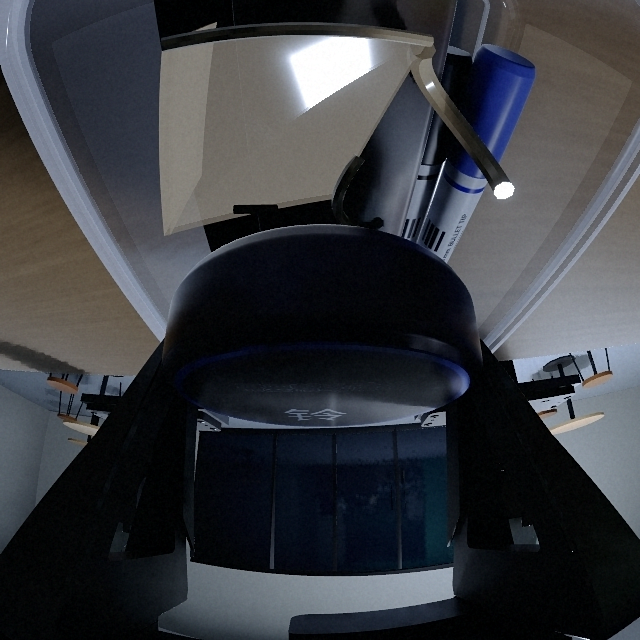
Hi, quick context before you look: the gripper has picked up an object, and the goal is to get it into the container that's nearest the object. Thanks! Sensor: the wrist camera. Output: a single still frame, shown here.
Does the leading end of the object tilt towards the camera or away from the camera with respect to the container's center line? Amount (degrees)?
4° towards
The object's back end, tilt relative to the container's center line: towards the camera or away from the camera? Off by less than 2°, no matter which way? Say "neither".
away
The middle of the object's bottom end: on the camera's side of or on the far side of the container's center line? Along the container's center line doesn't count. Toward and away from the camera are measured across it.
camera's side
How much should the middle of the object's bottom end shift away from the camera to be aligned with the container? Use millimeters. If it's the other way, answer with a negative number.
1.6
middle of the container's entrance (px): [340, 317]
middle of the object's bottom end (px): [321, 326]
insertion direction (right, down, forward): [0.00, -0.86, 0.52]
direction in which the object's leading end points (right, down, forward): [0.00, -0.89, 0.46]
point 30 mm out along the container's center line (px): [343, 422]
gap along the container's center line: 3.9 mm
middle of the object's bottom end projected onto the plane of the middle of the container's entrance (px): [321, 314]
